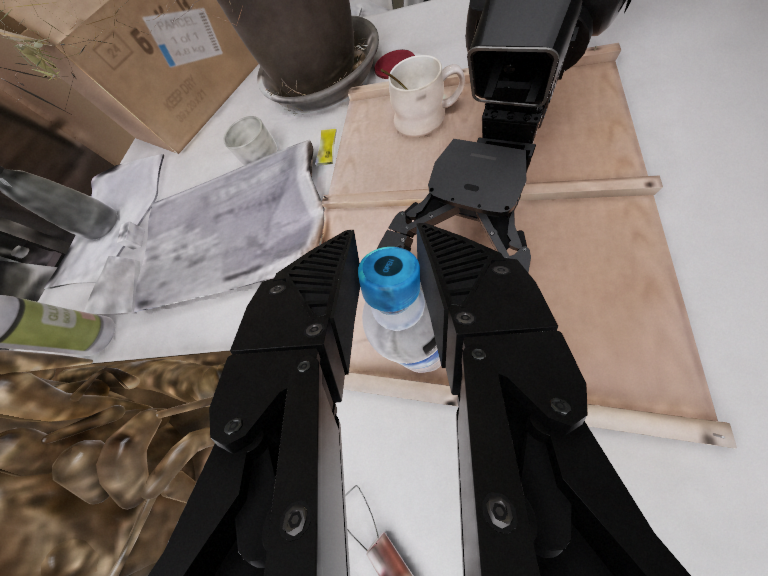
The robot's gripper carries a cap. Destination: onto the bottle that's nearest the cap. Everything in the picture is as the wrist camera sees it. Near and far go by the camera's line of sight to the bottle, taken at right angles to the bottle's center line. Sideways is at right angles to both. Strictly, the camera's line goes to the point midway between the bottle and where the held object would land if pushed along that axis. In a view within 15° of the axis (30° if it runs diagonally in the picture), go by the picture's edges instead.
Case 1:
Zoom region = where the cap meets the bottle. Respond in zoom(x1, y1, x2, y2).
zoom(340, 240, 440, 340)
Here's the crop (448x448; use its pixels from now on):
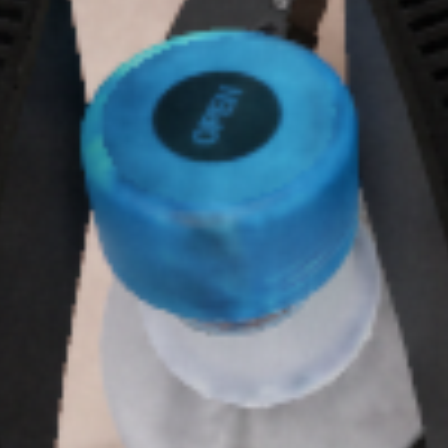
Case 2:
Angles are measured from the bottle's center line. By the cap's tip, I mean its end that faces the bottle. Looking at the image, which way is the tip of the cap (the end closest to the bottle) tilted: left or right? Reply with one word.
left
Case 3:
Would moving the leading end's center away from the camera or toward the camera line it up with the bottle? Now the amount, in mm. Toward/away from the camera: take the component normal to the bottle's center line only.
toward, 0.4 mm
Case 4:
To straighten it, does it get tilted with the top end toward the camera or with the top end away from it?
Top toward
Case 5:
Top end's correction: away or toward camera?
toward
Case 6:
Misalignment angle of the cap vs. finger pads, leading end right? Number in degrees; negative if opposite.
0
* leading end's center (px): x=227, y=217
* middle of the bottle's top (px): x=236, y=246
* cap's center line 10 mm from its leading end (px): x=221, y=159
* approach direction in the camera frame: [0.22, 0.35, 0.91]
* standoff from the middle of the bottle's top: 8.4 mm
